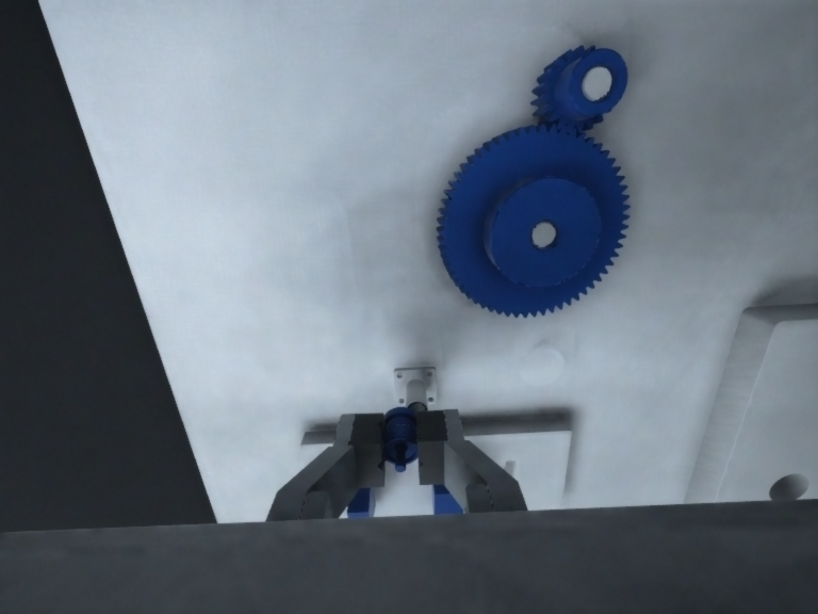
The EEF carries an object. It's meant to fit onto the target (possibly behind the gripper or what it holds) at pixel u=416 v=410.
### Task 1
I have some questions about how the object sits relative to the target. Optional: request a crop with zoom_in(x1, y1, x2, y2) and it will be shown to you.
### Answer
zoom_in(350, 370, 460, 480)
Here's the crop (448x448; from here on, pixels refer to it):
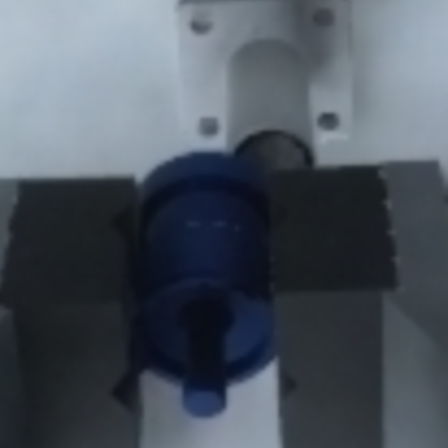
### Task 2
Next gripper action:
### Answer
Move the object 6 mm right and 1 mm closer to the camera. Then slide it straight on.
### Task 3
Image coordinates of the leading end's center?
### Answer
x=207, y=210
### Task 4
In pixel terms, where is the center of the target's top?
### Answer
x=271, y=164
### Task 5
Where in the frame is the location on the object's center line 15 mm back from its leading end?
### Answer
x=205, y=338
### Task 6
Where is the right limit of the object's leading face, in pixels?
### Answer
x=284, y=208
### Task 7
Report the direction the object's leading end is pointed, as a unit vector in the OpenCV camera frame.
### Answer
[-0.01, -0.39, 0.92]
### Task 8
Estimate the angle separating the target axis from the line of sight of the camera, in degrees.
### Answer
37
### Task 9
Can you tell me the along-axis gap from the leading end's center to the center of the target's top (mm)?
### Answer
4
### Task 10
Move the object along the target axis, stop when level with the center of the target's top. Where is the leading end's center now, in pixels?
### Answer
x=207, y=178
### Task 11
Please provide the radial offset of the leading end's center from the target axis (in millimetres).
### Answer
6
